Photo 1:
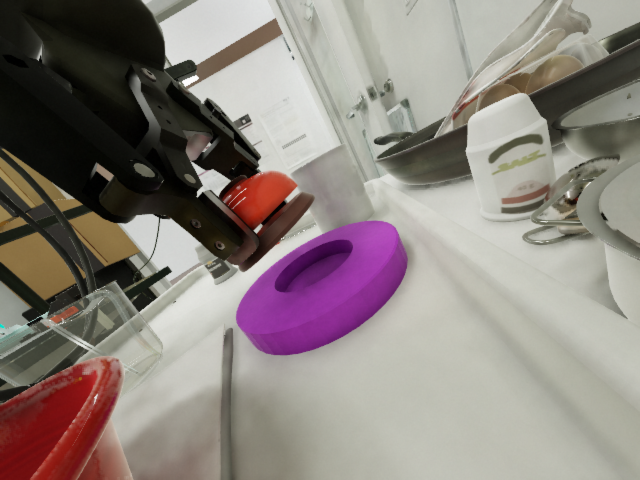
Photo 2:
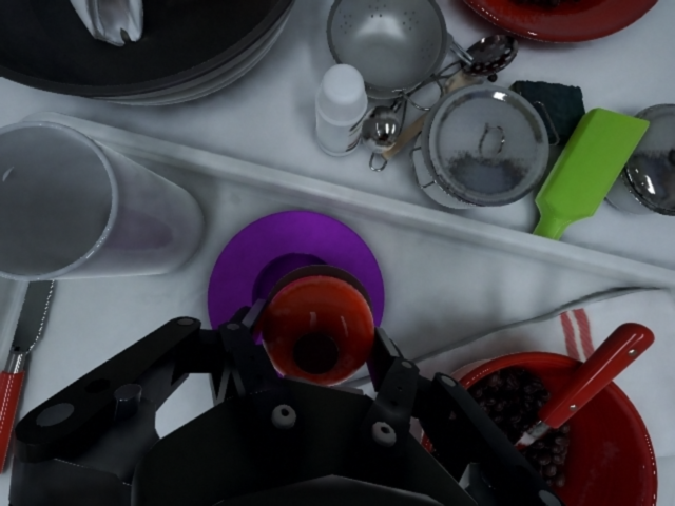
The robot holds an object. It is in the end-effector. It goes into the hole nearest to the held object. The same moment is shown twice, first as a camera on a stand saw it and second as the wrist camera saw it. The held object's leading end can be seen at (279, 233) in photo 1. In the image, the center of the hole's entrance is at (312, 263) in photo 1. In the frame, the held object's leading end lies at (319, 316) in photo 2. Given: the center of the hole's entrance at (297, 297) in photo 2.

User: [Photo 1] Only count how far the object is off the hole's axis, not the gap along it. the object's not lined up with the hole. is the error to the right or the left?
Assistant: to the left
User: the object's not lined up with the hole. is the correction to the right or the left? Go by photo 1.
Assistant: to the right
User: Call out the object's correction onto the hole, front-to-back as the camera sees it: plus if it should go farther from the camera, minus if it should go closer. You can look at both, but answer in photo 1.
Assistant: +18 mm
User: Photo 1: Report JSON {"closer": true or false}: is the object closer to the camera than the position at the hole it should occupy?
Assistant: {"closer": true}
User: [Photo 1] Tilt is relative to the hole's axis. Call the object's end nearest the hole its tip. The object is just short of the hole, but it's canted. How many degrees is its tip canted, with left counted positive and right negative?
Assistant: -16°
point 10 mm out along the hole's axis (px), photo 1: (307, 253)
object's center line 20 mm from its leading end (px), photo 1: (258, 213)
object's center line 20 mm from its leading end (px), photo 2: (318, 332)
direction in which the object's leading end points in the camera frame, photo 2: [-0.03, -0.23, 0.97]
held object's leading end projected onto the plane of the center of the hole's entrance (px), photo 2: (320, 306)
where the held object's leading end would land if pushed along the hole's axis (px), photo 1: (306, 276)
